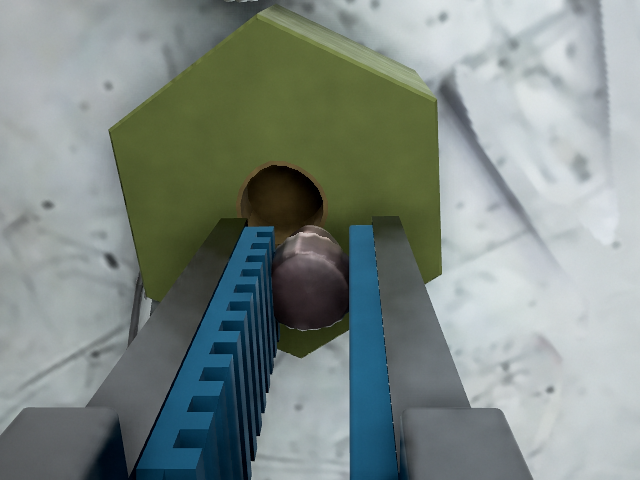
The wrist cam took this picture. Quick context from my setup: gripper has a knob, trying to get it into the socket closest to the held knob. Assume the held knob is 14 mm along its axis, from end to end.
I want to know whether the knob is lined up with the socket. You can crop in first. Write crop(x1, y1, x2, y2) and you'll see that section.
crop(190, 90, 430, 330)
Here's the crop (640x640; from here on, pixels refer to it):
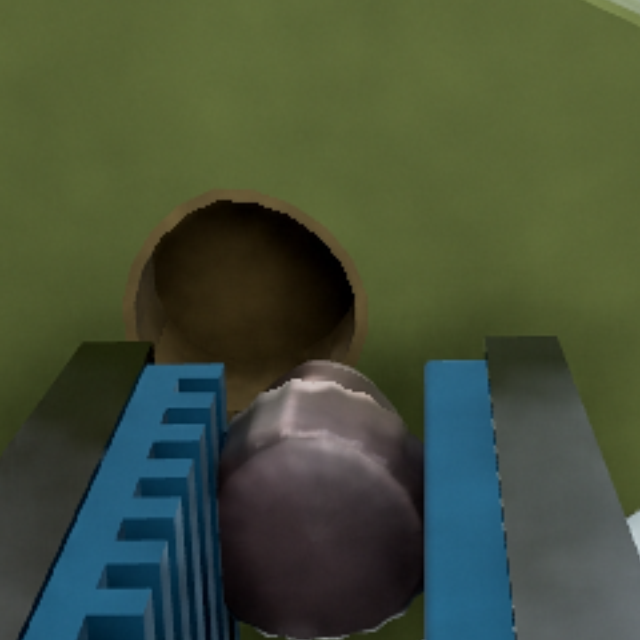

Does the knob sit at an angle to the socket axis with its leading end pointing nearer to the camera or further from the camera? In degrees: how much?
Nearer, 0.1 degrees

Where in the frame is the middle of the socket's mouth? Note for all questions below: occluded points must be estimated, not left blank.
(243, 309)

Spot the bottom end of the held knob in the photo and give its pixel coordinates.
(326, 421)

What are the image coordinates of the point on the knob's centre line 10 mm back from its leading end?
(317, 502)

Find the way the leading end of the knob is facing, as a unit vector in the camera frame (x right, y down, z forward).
[0.03, -0.39, 0.92]

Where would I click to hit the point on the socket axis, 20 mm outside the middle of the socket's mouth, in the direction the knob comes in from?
(208, 453)

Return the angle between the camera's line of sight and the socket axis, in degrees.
20.3 degrees

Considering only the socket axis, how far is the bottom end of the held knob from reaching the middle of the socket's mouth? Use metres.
0.0072 m

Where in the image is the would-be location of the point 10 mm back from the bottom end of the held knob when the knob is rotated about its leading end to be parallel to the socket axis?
(319, 502)

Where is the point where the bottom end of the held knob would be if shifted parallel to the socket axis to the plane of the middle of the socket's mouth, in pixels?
(331, 372)
